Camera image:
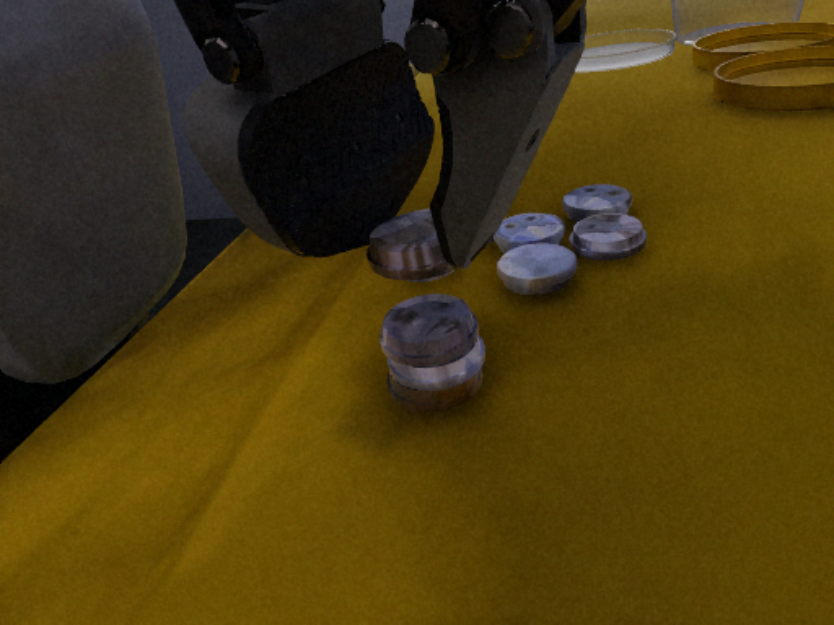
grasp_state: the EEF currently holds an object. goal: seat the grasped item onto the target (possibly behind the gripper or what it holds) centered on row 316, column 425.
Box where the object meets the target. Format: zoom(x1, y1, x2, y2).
zoom(380, 210, 600, 430)
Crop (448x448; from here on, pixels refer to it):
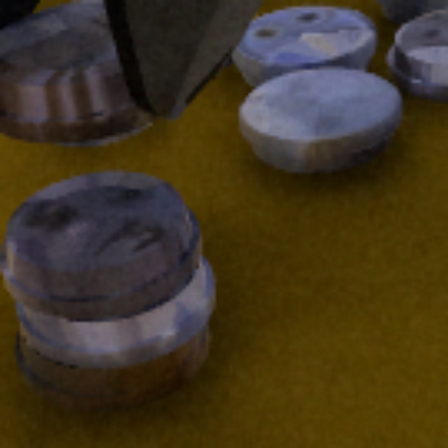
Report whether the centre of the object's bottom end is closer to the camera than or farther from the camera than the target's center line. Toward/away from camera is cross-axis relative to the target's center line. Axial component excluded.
closer
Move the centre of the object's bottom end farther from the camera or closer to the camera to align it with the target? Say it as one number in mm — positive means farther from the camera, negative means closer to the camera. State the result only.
5
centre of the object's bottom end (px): [90, 90]
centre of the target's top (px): [94, 218]
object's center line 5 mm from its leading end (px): [82, 50]
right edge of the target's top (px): [185, 200]
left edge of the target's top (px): [3, 235]
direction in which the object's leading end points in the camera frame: [0.18, 0.84, 0.51]
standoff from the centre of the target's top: 20 mm
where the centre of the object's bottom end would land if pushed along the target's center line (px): [116, 235]
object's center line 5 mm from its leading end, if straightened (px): [82, 50]
